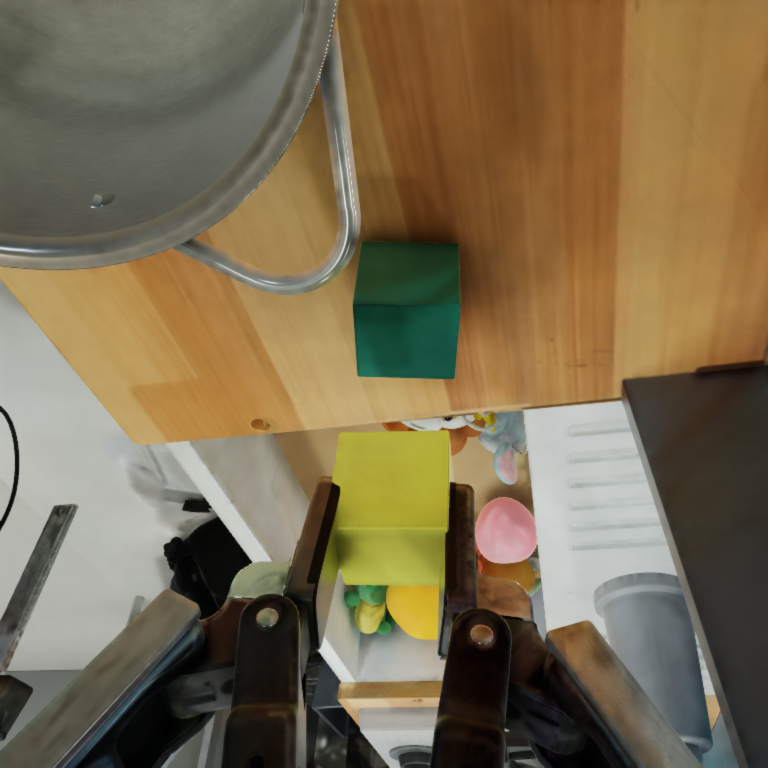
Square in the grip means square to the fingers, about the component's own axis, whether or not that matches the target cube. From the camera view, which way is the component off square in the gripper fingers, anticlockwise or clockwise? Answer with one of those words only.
anticlockwise
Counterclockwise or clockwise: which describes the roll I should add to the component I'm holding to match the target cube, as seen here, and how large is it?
Clockwise, 6°.
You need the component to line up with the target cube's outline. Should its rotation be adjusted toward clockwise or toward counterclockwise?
It should be adjusted toward clockwise.
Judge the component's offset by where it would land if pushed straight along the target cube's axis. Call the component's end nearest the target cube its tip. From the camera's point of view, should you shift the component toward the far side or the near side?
The near side
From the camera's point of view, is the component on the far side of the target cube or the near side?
The far side
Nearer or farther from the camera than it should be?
farther
